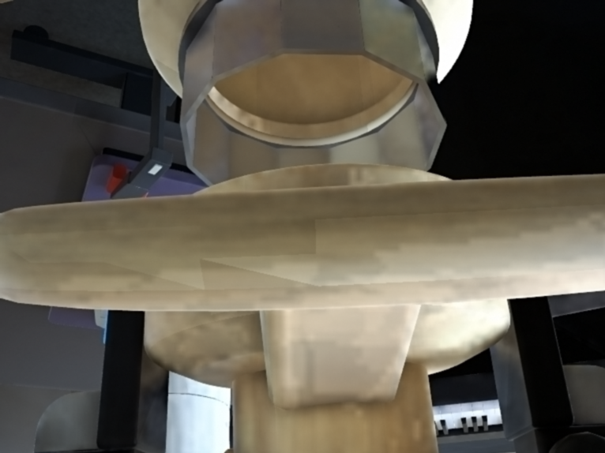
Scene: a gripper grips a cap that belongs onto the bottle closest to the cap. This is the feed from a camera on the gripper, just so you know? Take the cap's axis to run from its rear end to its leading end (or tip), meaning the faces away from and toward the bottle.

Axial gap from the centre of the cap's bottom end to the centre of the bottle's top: 29 mm
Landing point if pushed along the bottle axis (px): (313, 134)
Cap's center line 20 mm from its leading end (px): (326, 333)
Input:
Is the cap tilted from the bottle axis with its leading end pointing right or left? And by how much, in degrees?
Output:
Left, 1 degree
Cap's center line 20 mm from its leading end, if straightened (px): (323, 328)
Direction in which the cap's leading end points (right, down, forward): [-0.06, -0.92, 0.38]
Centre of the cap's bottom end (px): (318, 240)
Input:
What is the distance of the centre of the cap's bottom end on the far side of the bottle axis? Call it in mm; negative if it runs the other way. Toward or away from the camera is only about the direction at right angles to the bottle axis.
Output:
-4
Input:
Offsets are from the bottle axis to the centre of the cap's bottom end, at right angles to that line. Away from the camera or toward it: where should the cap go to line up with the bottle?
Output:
Away from it
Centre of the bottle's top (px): (312, 146)
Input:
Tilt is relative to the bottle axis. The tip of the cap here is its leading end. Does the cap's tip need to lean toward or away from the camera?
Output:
It needs to lean away from the camera.
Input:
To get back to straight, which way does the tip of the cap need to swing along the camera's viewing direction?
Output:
Away from the camera
